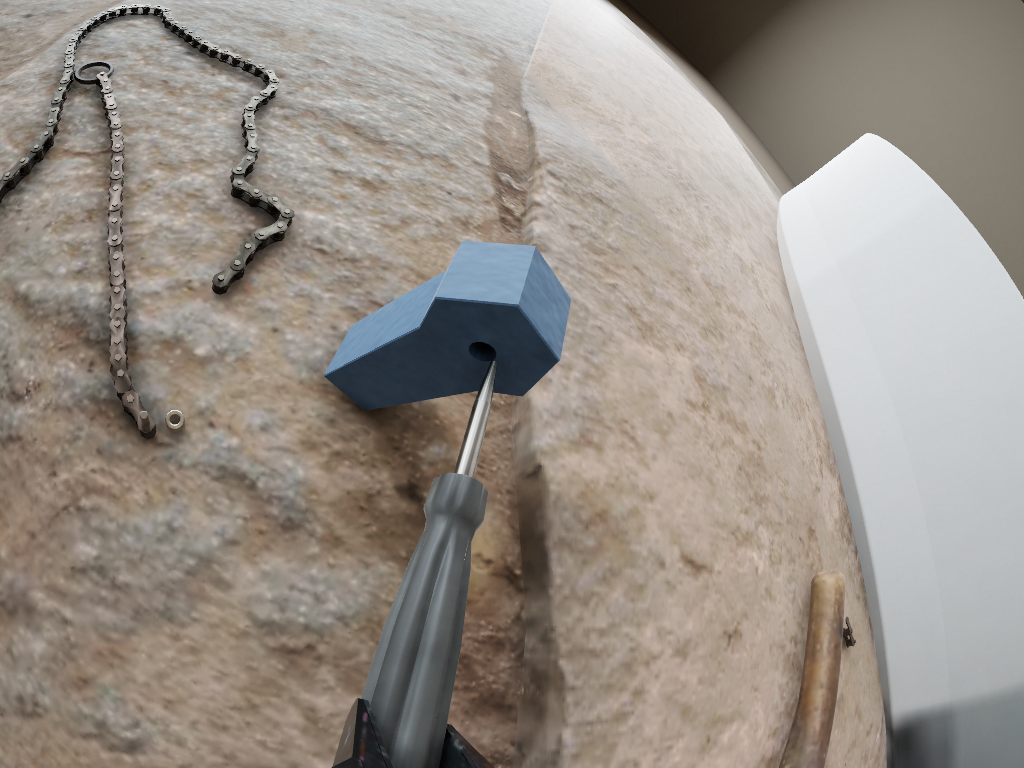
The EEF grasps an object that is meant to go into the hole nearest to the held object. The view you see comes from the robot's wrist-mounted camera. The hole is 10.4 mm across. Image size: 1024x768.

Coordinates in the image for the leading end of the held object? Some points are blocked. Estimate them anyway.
x=493, y=362
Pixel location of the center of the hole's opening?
x=482, y=351
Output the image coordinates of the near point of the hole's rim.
x=485, y=342
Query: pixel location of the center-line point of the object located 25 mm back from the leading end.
x=479, y=415
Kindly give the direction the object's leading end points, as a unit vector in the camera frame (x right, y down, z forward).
[0.16, -0.71, 0.68]
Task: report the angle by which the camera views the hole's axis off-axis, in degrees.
51
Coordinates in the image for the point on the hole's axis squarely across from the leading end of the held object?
x=481, y=354
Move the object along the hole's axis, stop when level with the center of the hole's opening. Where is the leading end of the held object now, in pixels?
x=494, y=359
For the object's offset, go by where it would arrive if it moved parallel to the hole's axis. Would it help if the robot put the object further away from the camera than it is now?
No
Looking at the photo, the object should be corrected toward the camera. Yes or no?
Yes
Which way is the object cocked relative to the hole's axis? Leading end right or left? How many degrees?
1° left
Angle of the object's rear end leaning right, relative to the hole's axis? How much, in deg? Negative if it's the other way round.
1
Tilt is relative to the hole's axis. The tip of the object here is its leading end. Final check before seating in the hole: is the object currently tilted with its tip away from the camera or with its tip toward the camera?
It is tilted with its tip 6° away from the camera.
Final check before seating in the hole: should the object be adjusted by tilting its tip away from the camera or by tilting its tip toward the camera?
It should be adjusted by tilting its tip 6° toward the camera.
